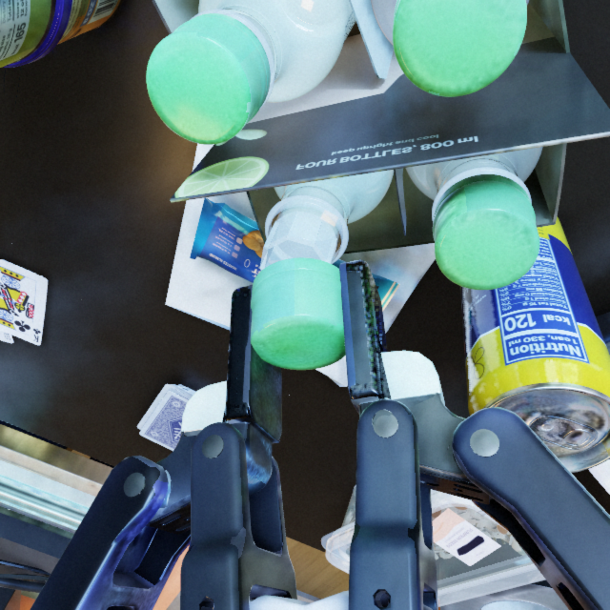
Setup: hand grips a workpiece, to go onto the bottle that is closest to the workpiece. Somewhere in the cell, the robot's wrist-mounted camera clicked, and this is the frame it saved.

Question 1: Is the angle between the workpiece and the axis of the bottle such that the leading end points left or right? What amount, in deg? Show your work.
Leading end at [301, 290]
10 mm back along its center line: [301, 321]
If it were straight, that would be at [293, 314]
The difference has a component of 9.8 px right
At about 4.0 px/mm, that's 9.8 / 4.0 = 2.4 mm
Its tail end leans asin(2.4 / 10) = 14° that way, so its leading end points left
Answer: left, 14 degrees
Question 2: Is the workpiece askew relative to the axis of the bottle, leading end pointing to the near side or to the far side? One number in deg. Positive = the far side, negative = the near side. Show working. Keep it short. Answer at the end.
Leading end at [301, 290]
10 mm back along its center line: [301, 321]
If it were straight, that would be at [293, 314]
The difference has a component of 5.1 px to the far side
At about 2.94 px/mm, that's 5.1 / 2.94 = 1.7 mm
Its tail end leans asin(1.7 / 10) = 10° that way, so its leading end points to the near side
Answer: -10
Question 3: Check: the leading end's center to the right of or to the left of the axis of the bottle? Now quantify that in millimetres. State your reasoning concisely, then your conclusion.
Leading end at [301, 290], bottle at [294, 266]
Gap along the axis ≈ 12.2 mm
Pushed straight on, it lands at [309, 263]
Its miss has a component of 13.6 px right
Scale that way ≈ 3.54 px/mm
Offset = 13.6 / 3.54 = 3.8 mm
Answer: right, 3.8 mm
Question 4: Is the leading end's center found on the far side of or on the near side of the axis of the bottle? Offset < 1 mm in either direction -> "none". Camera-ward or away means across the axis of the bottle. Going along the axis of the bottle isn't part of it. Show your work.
Leading end at [301, 290], bottle at [294, 266]
Gap along the axis ≈ 12.2 mm
Pushed straight on, it lands at [309, 263]
Its miss has a component of 7.9 px to the near side
Scale that way ≈ 2.83 px/mm
Offset = 7.9 / 2.83 = 2.8 mm
Answer: near side
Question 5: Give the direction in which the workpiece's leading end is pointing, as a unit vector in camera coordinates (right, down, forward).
[-0.01, -0.80, 0.60]
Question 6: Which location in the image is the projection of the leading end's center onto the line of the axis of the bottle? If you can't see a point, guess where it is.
[285, 293]
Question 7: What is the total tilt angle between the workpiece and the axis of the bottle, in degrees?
17 degrees
